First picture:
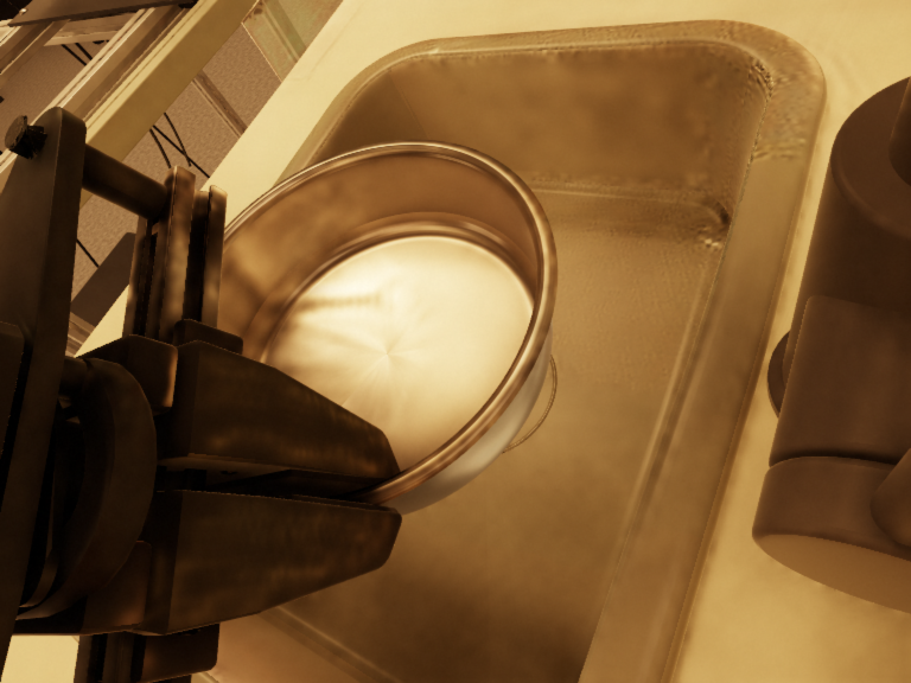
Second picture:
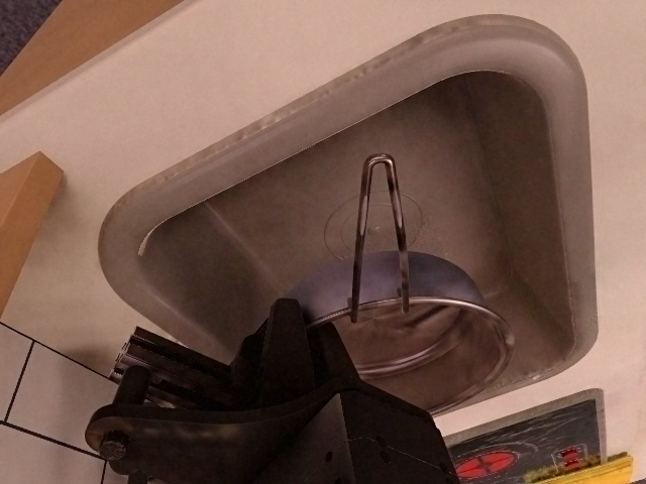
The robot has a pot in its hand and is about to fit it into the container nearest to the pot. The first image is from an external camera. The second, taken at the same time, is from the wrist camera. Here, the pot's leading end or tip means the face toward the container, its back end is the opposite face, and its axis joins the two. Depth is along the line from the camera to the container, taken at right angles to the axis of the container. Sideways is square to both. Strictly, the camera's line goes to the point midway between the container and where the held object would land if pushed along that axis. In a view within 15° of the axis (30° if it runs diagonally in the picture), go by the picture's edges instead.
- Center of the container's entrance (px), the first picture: (418,290)
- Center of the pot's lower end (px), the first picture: (389,355)
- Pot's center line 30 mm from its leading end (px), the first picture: (334,292)
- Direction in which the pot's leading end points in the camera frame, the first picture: [0.31, 0.49, 0.81]
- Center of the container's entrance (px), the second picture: (402,323)
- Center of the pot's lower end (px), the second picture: (372,316)
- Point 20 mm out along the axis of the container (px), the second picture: (414,360)
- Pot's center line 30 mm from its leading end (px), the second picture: (387,380)
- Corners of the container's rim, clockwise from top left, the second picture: (88,256), (545,24), (582,362), (344,443)
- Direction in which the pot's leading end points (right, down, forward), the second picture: [-0.11, -0.71, 0.70]
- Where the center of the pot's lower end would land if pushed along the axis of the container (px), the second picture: (369,303)
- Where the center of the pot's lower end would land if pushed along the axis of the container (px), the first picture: (400,368)
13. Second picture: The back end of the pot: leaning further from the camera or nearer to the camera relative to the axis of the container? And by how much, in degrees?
0°
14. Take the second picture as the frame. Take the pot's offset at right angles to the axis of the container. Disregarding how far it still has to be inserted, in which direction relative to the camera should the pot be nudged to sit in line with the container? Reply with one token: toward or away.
away
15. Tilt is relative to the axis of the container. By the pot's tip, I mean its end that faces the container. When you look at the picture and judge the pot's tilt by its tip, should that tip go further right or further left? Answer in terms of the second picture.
The tip should go further left.
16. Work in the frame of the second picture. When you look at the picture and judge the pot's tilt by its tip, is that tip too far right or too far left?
The tip is too far right.
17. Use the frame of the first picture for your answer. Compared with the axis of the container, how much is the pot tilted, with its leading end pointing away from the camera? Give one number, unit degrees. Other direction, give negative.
2
